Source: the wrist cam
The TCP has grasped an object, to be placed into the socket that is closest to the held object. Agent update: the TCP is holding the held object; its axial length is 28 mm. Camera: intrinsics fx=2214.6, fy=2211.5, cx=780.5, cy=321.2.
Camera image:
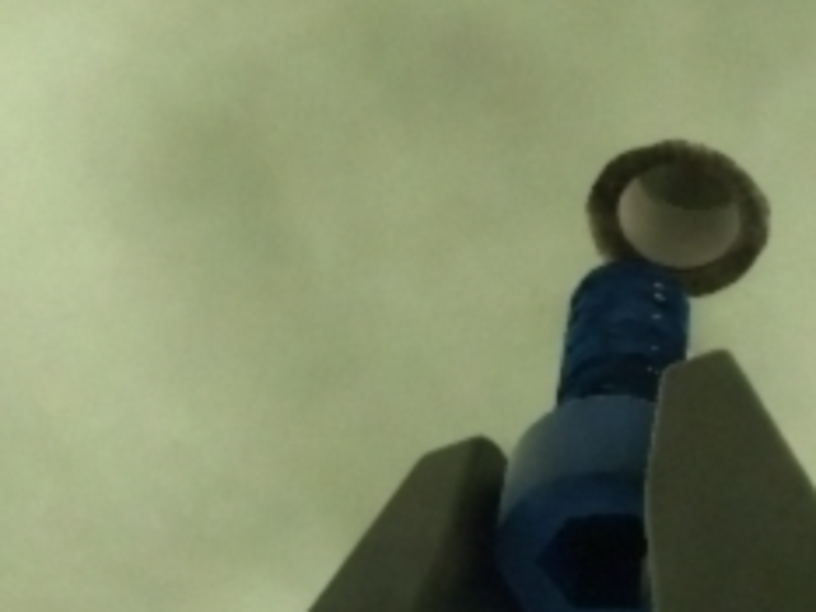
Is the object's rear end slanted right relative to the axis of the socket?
yes
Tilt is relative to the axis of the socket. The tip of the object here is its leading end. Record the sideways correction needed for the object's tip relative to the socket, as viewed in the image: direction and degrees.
Right, 4.4°
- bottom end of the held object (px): [630, 307]
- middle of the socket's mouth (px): [678, 219]
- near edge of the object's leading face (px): [642, 256]
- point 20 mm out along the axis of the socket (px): [643, 367]
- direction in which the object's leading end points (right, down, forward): [-0.01, -0.51, 0.86]
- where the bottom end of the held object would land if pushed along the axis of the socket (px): [653, 215]
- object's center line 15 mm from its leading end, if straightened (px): [598, 432]
